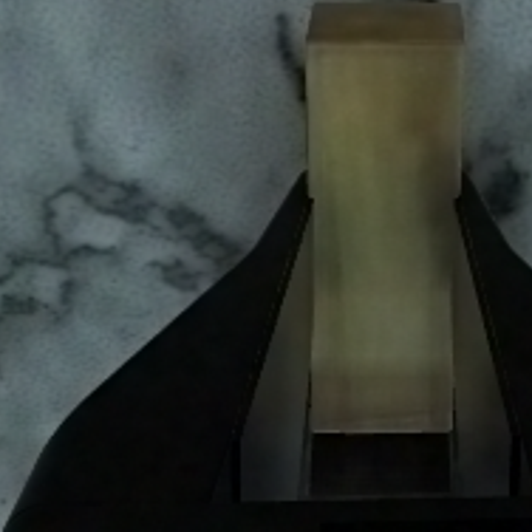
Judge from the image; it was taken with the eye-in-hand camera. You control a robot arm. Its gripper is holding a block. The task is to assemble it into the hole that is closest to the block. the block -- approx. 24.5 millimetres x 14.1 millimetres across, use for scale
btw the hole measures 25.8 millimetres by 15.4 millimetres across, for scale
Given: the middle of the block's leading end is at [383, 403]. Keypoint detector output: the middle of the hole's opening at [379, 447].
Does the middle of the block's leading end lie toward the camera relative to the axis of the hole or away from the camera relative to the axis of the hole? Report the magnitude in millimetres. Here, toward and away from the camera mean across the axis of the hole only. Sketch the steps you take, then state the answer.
Leading end at [383, 403], hole at [379, 447]
Gap along the axis ≈ 4.2 mm
Pushed straight in, it lands at [383, 413]
Its miss has a component of 33.8 px away from the camera
Scale that way ≈ 5.78 px/mm
Offset = 33.8 / 5.78 = 5.8 mm
Answer: away, 5.8 mm

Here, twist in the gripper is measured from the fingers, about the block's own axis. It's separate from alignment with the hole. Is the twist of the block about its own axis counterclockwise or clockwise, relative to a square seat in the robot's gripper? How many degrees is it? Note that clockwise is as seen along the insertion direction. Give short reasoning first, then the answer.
Across its leading end, its midline runs from [314, 403] to [451, 402]
Square in the fingers, that would run from [314, 404] to [451, 401]
So it's rolled about 1° clockwise
Answer: clockwise, 1 deg

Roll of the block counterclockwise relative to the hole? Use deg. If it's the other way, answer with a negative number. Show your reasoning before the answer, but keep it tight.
Across its leading end, its midline runs from [314, 403] to [451, 402]
Matched to the hole, that would run from [314, 404] to [451, 401]
So it's rolled about 1° clockwise
Answer: -1

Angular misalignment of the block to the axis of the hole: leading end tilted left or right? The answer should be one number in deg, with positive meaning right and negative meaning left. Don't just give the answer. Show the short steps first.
Leading end at [383, 403]
50 mm back along its center line: [385, 160]
If it were straight, that would be at [381, 251]
The difference has a component of 5.3 px right
At about 6.35 px/mm, that's 5.3 / 6.35 = 0.8 mm
Its rear end leans asin(0.8 / 50) = 1° that way, so its leading end points left
Answer: -1

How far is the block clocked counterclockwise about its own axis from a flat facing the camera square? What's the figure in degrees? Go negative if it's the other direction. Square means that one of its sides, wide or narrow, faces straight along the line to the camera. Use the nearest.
-1

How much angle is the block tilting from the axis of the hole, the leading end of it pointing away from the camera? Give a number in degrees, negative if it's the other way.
-22
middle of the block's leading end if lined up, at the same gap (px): [379, 437]
